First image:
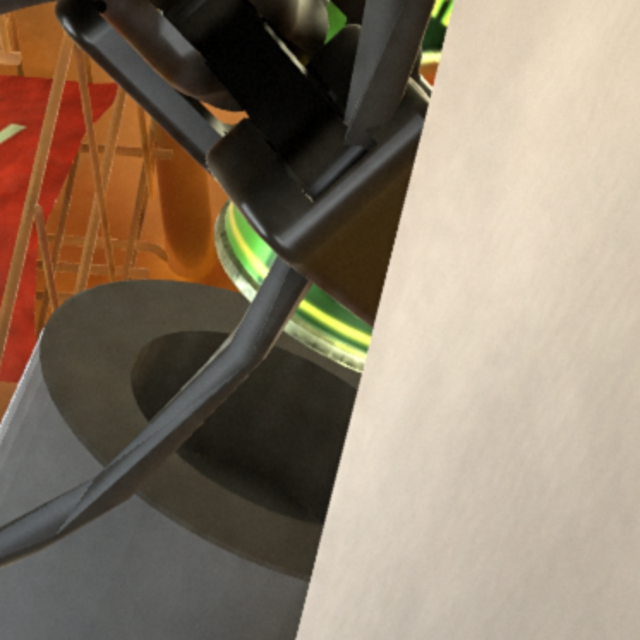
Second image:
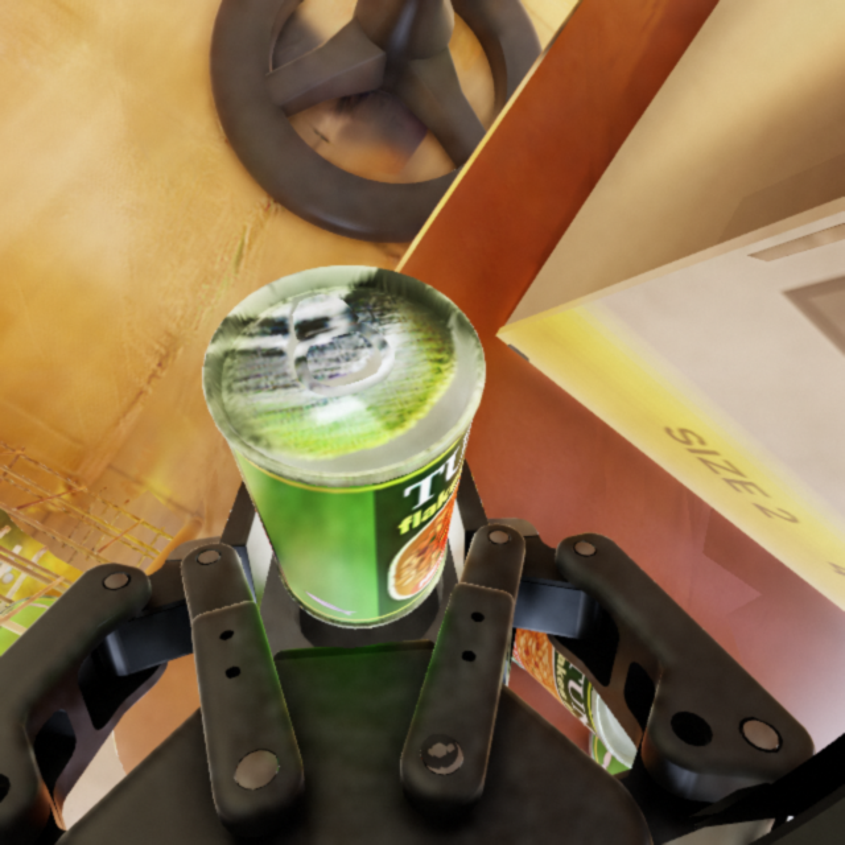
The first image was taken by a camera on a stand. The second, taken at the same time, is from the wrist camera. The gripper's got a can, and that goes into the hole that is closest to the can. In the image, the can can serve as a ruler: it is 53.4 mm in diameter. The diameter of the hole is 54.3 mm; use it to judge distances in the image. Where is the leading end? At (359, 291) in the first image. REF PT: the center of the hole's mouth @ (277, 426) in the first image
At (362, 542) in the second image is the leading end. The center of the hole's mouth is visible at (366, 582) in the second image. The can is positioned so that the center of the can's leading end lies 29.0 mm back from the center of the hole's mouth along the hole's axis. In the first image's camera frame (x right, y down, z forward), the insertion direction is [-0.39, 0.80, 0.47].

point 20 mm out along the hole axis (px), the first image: (324, 332)
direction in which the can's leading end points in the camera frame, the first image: [-0.39, 0.78, 0.48]
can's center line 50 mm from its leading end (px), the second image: (355, 460)
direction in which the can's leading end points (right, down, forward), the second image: [-0.05, 0.57, 0.82]
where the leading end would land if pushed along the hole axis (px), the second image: (366, 575)
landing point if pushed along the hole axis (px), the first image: (290, 427)
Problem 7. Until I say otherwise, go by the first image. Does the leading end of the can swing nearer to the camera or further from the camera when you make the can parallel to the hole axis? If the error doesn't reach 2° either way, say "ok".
ok
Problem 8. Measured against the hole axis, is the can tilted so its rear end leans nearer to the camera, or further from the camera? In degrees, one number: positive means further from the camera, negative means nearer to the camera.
-1
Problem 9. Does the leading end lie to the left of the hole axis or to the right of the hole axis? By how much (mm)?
right, 2.0 mm
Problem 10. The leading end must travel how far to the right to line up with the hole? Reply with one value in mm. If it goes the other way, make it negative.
-2.0
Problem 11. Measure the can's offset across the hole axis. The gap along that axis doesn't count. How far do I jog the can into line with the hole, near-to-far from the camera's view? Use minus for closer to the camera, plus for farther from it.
-1.7 mm
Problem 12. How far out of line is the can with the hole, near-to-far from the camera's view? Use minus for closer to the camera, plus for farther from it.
+1.7 mm
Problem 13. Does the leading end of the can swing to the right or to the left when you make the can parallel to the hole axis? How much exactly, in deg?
right, 1°
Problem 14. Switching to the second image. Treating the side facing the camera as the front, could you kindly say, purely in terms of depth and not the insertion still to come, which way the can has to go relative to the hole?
Toward the front
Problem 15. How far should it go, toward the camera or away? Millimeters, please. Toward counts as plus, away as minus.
+2.6 mm
